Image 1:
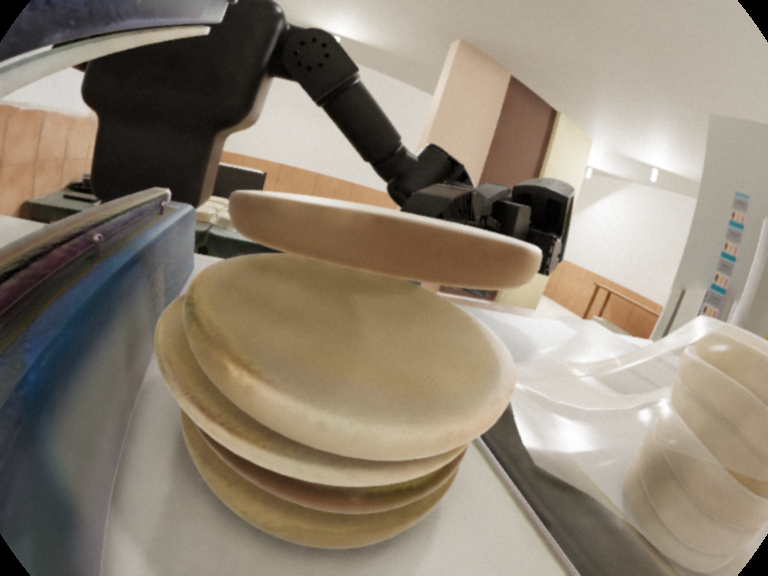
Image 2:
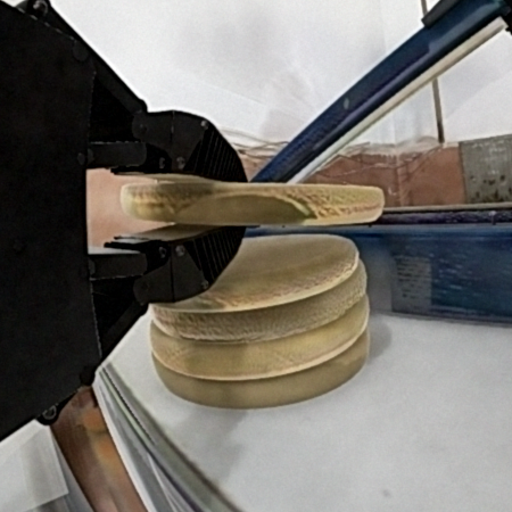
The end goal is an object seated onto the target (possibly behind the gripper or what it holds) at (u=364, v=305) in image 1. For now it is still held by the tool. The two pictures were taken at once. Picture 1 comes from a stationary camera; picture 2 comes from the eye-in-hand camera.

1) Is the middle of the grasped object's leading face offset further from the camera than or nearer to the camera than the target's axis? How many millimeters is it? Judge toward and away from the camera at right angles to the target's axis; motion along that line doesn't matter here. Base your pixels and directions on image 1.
25.9 mm further
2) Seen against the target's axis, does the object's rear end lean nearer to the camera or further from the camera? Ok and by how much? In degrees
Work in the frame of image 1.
1 degree further
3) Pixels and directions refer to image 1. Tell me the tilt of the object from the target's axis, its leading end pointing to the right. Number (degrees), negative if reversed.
7
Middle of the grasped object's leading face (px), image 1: [377, 242]
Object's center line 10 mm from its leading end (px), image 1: [381, 223]
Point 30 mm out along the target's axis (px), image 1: [384, 240]
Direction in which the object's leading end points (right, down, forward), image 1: [-0.18, 0.95, 0.26]
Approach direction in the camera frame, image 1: [-0.30, 0.91, 0.28]
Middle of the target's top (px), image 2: [241, 252]
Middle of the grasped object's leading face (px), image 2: [248, 215]
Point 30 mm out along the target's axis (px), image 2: [235, 205]
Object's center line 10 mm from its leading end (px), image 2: [248, 197]
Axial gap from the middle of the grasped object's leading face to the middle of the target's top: 24.6 mm
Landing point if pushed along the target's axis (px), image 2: [254, 257]
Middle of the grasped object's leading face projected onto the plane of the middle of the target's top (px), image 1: [364, 287]
